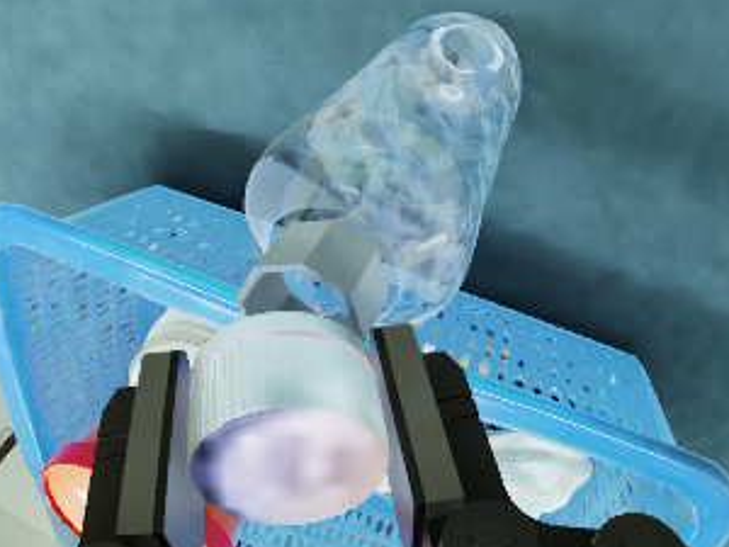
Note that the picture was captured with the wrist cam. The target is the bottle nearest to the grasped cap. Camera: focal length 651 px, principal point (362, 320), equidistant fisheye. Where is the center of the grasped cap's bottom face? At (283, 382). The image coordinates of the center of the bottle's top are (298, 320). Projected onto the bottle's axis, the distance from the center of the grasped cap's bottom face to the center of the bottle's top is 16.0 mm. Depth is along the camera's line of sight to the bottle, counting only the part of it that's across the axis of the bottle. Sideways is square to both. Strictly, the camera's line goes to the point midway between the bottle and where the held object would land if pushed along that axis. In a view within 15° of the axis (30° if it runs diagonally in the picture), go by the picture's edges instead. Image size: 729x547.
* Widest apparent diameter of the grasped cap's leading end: 185 px
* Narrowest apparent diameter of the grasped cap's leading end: 130 px
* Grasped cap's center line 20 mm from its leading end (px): (289, 475)
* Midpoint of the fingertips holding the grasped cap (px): (284, 401)
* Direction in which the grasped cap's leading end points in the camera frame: [-0.13, -0.65, 0.75]
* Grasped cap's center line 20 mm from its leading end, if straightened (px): (233, 467)
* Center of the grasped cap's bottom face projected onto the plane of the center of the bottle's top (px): (315, 326)
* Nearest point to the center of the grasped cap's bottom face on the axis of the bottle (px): (264, 375)
